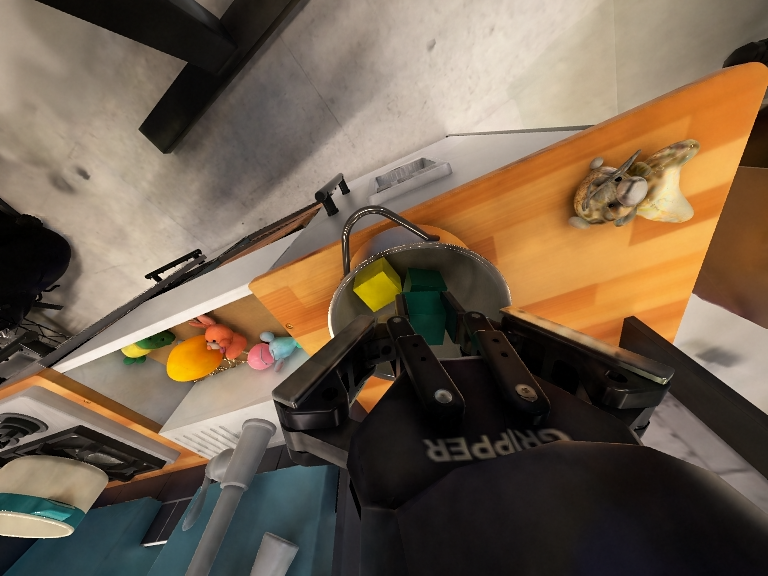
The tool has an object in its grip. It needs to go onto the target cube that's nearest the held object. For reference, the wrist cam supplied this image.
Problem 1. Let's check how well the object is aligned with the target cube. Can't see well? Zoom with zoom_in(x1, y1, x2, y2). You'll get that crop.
zoom_in(360, 250, 460, 350)
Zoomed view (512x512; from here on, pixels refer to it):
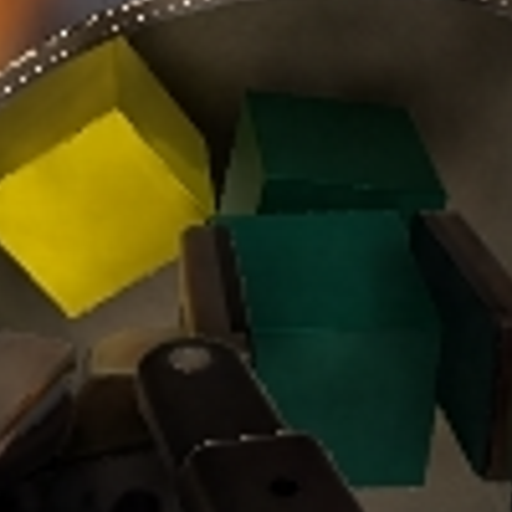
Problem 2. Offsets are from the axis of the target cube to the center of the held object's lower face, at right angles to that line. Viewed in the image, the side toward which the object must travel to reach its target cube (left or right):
Right
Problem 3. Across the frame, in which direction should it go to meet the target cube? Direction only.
right
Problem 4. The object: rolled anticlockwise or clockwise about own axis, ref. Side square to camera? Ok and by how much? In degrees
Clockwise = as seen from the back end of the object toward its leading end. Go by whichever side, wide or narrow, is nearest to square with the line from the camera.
clockwise, 16.5°
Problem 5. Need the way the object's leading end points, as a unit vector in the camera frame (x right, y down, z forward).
[-0.04, -0.51, 0.86]
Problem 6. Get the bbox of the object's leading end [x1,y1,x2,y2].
[202, 208, 397, 366]
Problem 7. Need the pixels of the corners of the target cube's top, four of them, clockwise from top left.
(265, 175), (451, 195), (401, 340), (229, 324)
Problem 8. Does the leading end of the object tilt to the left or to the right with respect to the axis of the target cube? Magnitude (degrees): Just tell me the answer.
left, 1.9°
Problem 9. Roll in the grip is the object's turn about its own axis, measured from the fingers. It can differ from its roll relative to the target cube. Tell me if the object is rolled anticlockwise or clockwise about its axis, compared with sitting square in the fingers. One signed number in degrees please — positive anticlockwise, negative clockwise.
-0.7
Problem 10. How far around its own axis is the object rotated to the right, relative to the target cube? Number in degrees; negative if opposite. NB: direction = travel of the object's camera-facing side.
-8.8
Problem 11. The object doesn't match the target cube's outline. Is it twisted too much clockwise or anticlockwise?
anticlockwise
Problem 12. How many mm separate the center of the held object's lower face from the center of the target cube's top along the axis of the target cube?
4.4 mm
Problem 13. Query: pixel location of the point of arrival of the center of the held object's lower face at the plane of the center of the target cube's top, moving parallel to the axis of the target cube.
(292, 273)
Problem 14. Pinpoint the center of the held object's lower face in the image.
(296, 290)
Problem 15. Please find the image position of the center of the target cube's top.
(336, 262)
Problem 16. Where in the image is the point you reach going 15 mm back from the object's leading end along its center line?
(313, 349)
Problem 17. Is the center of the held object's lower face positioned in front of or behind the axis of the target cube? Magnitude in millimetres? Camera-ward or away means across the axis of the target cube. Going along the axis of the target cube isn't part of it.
0.0 mm
